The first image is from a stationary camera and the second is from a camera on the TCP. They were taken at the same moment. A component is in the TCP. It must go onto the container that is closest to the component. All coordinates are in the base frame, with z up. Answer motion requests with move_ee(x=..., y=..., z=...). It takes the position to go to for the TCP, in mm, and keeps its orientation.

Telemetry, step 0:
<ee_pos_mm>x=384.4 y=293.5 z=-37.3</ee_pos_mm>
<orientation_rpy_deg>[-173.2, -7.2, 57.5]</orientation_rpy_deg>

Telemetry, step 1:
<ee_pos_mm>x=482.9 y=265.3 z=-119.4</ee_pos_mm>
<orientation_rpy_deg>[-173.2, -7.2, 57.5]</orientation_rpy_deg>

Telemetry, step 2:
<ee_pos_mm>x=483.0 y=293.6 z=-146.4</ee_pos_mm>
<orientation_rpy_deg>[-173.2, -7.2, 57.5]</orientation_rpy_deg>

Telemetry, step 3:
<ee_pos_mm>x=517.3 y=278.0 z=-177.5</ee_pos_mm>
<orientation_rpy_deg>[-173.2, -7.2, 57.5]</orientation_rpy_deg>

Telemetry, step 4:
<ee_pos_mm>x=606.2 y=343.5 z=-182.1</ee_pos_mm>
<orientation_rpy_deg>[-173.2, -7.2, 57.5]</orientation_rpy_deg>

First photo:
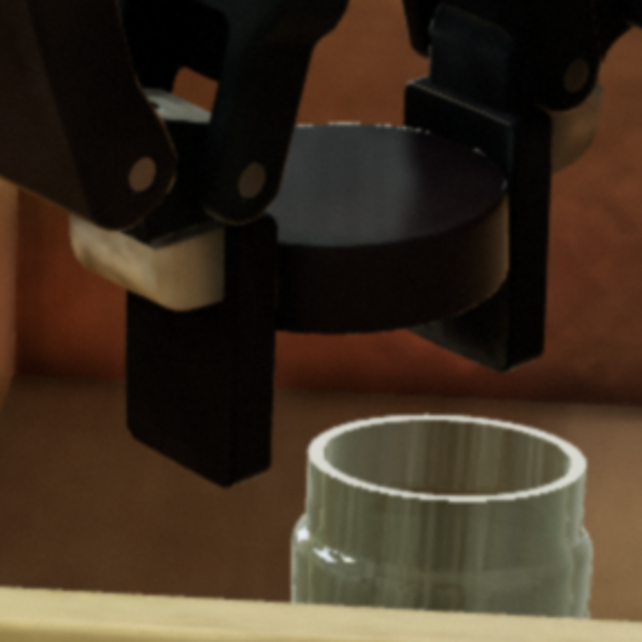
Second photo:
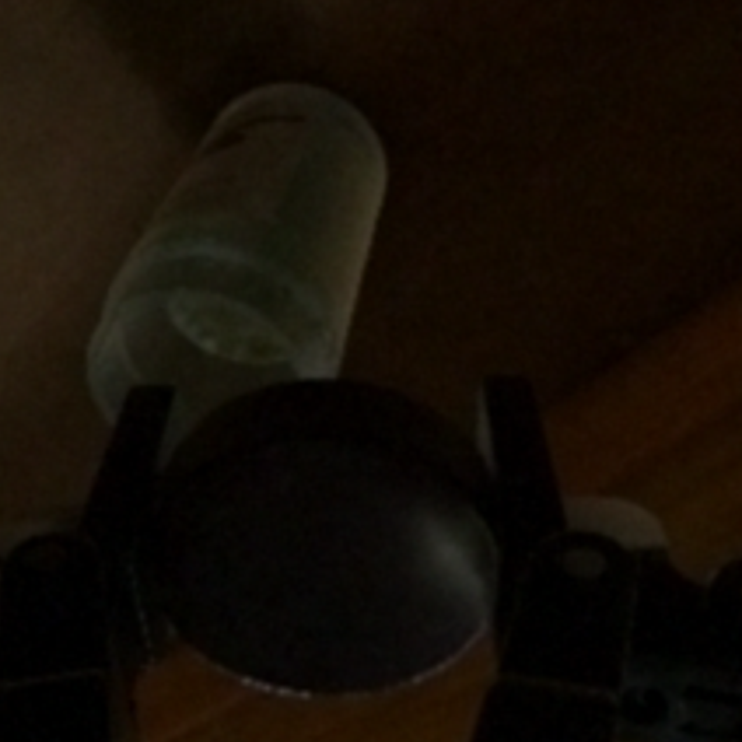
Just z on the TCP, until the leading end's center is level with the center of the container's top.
move_ee(x=606.2, y=343.5, z=-214.8)
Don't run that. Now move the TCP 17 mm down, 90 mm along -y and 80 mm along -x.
move_ee(x=526.2, y=253.5, z=-199.1)
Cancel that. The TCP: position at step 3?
x=517.3 y=278.0 z=-177.5
